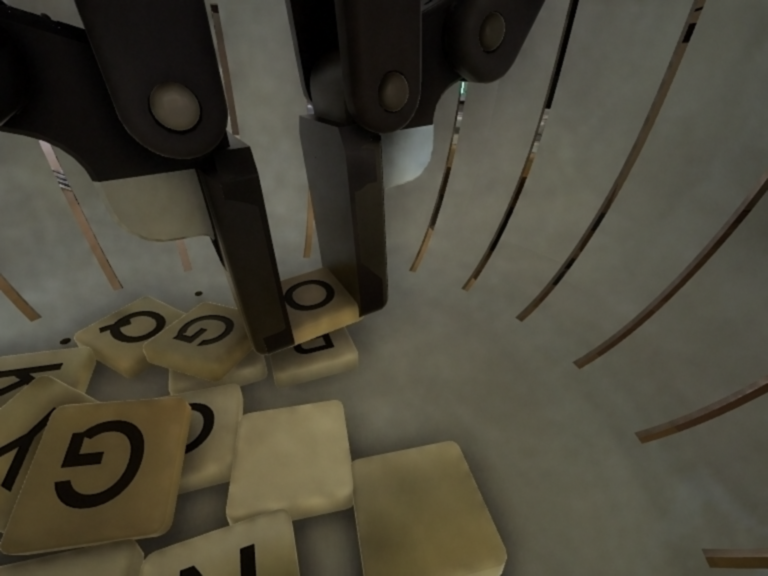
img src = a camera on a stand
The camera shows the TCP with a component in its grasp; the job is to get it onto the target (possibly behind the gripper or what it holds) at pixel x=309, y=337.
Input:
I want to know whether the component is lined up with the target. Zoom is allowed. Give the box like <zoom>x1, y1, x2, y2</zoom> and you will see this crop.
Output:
<zoom>230, 230, 410, 410</zoom>
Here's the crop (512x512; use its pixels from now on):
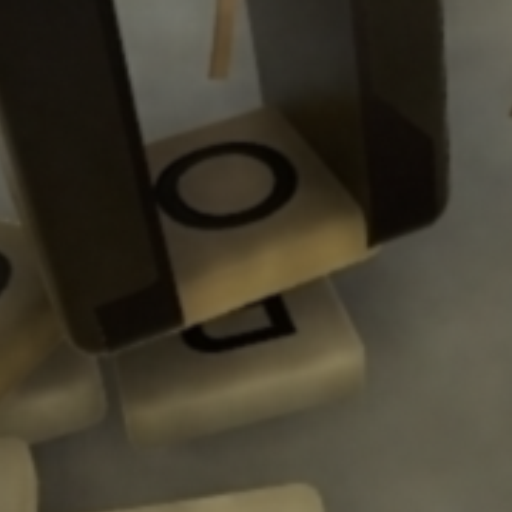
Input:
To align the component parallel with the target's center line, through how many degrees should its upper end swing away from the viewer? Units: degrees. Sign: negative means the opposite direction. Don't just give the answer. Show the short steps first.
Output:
If it were straight, the component would be seen about 56° from end-on
It's seen about 52° from end-on
Its upper end leans 56 - 52 = 4° toward the viewer, so its lower end points away from the viewer
Answer: +4
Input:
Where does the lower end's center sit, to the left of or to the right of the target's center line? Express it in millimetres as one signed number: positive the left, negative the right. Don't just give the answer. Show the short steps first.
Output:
Lower end at [231, 229], target at [225, 306]
Gap along the axis ≈ 6.9 mm
Pushed straight on, it lands at [238, 297]
Its miss has a component of 14.0 px to the right
Scale that way ≈ 12.27 px/mm
Offset = 14.0 / 12.27 = 1.1 mm
Answer: -1.1
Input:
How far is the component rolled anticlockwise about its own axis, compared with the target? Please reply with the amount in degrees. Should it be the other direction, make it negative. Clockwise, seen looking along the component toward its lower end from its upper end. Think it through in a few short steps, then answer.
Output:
Across its lower end, its midline runs from [115, 270] to [337, 191]
Matched to the target, that would run from [112, 260] to [343, 200]
So it's rolled about 8° anticlockwise
Answer: +8
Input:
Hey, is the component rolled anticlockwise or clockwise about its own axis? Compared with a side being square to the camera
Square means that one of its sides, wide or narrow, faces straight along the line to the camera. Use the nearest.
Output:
anticlockwise
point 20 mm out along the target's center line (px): [201, 90]
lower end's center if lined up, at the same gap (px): [217, 238]
